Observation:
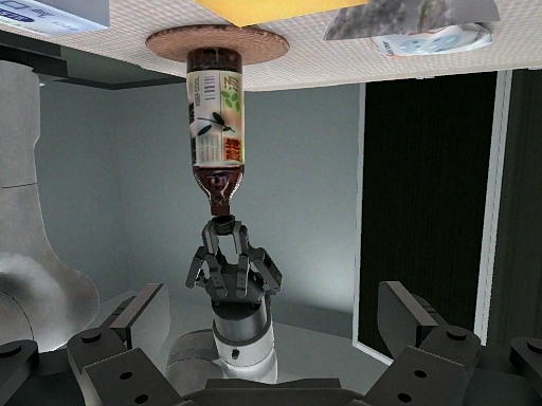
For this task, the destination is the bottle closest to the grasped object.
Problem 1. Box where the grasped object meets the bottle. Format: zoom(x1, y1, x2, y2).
zoom(180, 160, 290, 270)
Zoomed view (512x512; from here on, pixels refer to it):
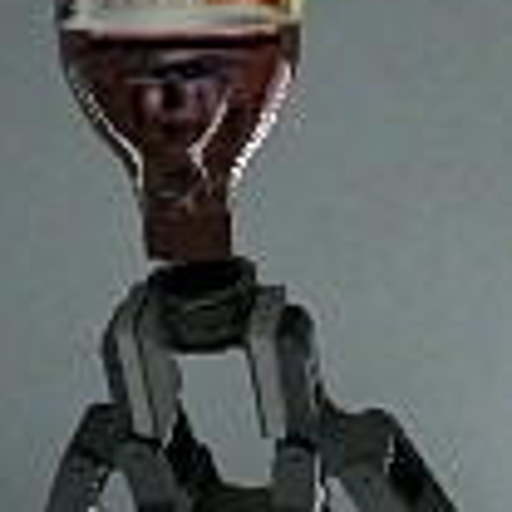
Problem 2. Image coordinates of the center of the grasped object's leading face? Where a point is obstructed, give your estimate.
(201, 276)
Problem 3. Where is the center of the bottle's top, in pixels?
(188, 253)
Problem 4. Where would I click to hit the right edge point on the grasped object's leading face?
(257, 269)
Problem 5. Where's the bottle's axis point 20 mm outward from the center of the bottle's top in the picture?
(190, 327)
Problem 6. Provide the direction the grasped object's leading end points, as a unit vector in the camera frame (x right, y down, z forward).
[-0.07, -0.92, -0.38]
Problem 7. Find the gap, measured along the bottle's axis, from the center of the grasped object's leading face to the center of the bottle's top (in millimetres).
7 mm
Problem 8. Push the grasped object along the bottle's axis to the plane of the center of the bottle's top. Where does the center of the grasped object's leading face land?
(200, 252)
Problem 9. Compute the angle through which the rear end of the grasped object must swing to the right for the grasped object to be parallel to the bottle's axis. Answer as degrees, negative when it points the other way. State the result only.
-5
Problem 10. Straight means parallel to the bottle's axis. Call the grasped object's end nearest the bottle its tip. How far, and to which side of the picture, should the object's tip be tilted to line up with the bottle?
5° to the right
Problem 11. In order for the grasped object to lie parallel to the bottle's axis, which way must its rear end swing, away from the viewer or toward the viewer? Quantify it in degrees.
Toward, 12°
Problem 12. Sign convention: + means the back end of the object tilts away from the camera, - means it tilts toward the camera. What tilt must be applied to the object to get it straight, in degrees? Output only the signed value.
-12
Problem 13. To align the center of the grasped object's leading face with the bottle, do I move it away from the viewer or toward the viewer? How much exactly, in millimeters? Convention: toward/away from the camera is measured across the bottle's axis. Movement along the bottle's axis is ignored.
Unclear from this view: somewhere between 22 mm toward and 5 mm away. I'd look again from closer, or from another side.
